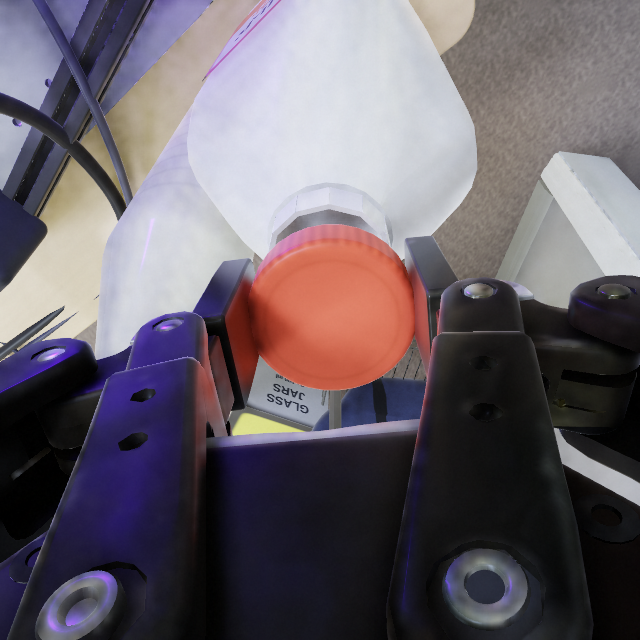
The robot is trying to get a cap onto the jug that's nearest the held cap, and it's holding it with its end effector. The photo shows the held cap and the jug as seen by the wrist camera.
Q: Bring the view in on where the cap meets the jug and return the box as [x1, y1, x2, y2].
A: [200, 140, 430, 370]
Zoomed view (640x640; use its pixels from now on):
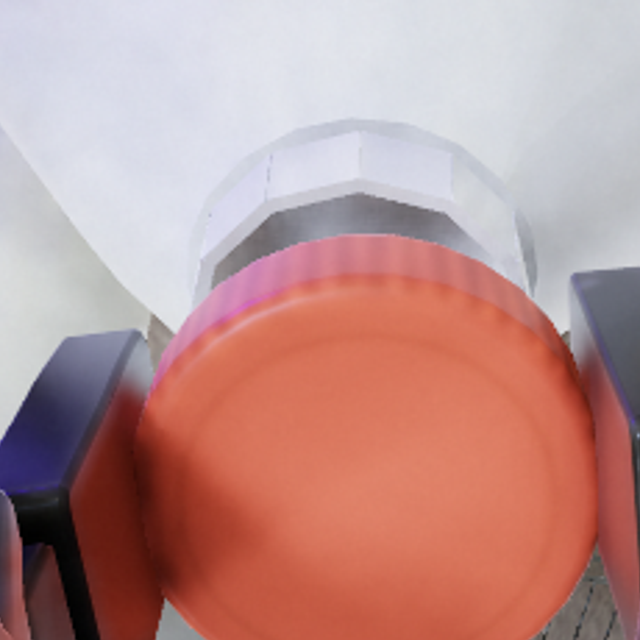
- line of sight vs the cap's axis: 26 degrees
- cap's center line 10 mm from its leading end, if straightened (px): [365, 515]
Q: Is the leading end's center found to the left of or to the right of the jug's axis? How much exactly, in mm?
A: right, 1 mm
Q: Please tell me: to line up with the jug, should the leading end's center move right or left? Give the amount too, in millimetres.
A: left, 1 mm
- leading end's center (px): [366, 441]
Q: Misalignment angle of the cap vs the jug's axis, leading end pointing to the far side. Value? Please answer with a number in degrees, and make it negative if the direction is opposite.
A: +13
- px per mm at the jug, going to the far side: 8.3
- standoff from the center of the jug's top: 15 mm
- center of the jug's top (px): [358, 335]
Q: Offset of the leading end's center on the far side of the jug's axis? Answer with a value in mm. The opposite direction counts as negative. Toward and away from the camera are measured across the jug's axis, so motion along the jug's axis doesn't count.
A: +1
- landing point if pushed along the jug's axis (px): [368, 342]
